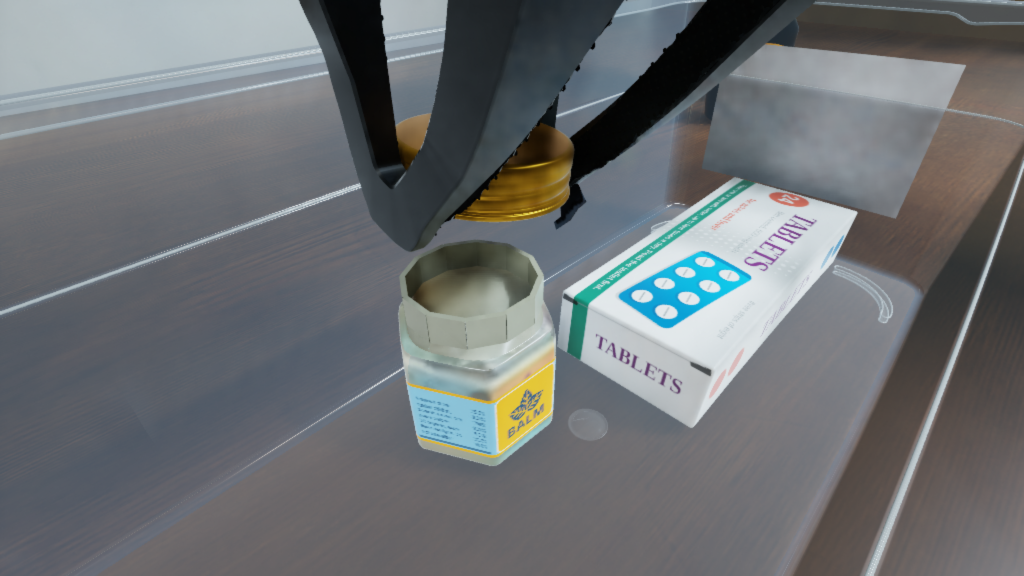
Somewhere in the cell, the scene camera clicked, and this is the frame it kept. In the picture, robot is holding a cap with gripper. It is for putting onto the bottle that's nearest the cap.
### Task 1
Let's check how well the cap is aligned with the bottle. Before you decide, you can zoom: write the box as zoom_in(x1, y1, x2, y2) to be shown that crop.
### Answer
zoom_in(300, 60, 590, 350)
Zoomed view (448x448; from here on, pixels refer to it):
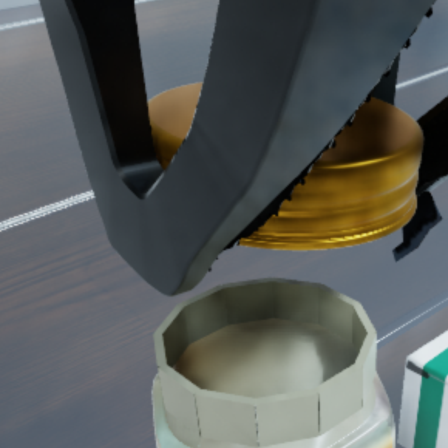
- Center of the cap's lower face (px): (279, 191)
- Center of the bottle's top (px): (264, 333)
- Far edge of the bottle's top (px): (262, 278)
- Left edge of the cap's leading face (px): (139, 184)
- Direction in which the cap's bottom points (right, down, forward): [-0.09, 0.83, 0.54]
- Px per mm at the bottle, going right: 6.3
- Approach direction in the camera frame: [0.01, 0.81, 0.58]
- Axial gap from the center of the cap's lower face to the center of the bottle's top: 21.3 mm
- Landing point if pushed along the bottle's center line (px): (286, 311)

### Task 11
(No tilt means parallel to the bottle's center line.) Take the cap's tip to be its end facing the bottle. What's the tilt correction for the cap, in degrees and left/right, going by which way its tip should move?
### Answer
6° right

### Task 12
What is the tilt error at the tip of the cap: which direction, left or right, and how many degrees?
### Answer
Left, 6°

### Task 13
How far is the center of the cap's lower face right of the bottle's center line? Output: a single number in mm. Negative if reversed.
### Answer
3.7

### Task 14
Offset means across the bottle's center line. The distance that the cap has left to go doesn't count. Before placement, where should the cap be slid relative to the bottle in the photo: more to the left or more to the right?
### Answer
It should be slid more to the left.

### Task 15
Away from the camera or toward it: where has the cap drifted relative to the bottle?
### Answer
Away from it

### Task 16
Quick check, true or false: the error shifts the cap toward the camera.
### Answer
False

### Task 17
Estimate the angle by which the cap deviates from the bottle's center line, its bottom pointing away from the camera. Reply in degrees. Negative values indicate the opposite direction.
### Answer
-2

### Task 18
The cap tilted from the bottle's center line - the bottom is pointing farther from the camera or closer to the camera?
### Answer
Closer
